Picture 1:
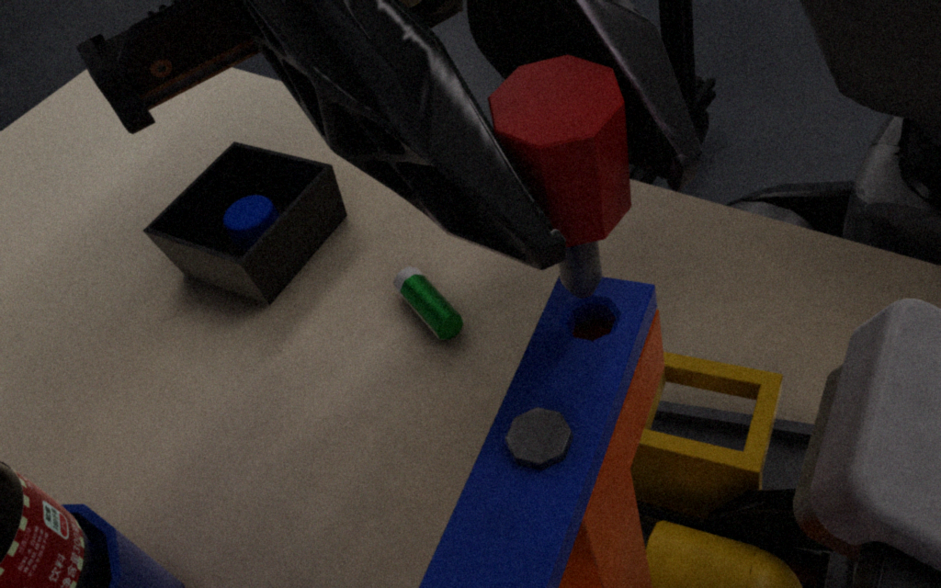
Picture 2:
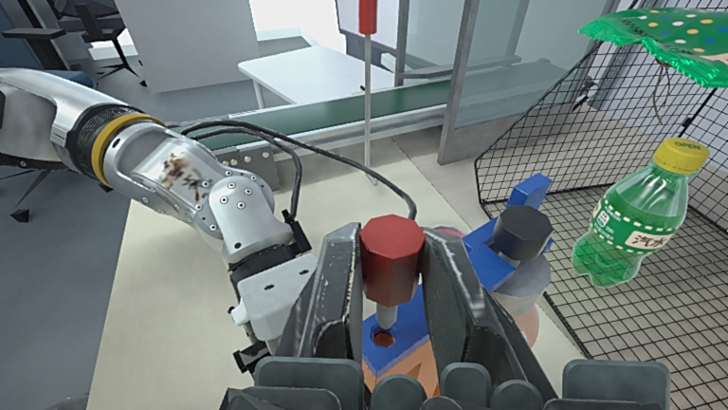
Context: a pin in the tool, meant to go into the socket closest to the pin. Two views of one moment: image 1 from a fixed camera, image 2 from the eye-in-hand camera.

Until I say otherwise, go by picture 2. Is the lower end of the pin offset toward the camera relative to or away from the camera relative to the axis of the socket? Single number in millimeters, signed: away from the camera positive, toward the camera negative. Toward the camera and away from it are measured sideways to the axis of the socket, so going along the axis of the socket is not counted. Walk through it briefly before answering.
Picture 2: lower end at (385, 324), socket at (384, 334)
Picture 1: lower end at (583, 289), socket at (590, 317)
Let g be the gap along the axis, d the offset away from picture 2's camera, and s the offset to the right in picture 2
s ≈ 0.2 mm
In picture 2 it looks 3.4 mm out along the axis: 0.45 g + 0.89 d = 3.4
In picture 1 it looks 4.9 mm out along the axis: 0.64 g - 0.71 d - 0.28 s = 4.9
Solving: g = 7.7 mm, d = -0.1 mm
Answer: -0.1
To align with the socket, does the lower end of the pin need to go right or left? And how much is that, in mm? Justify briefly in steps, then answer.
Lower end at (385, 324), socket at (384, 334)
Gap along the axis ≈ 7.7 mm
Pushed straight in, it lands at (384, 334)
Its miss has a component of 0.5 px right
Scale that way ≈ 2.75 px/mm
Offset = 0.5 / 2.75 = 0.2 mm
Answer: left, 0.2 mm
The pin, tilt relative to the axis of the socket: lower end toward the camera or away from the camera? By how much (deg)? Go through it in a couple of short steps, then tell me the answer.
Lower end at (385, 324)
30 mm back along its center line: (390, 264)
If it were straight, that would be at (389, 271)
The difference has a component of 7.3 px away from the camera
At about 2.76 px/mm, that's 7.3 / 2.76 = 2.6 mm
Its upper end leans asin(2.6 / 30) = 5° that way, so its lower end points toward the camera
Answer: toward, 5°
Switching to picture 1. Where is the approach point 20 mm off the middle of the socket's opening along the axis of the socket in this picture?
(574, 239)
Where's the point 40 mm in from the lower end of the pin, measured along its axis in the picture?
(555, 109)
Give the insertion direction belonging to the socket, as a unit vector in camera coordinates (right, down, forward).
[0.23, 0.65, 0.72]
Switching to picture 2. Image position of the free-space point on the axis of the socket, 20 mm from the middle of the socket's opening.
(386, 304)
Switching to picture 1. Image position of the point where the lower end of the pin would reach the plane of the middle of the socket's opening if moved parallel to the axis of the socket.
(589, 317)
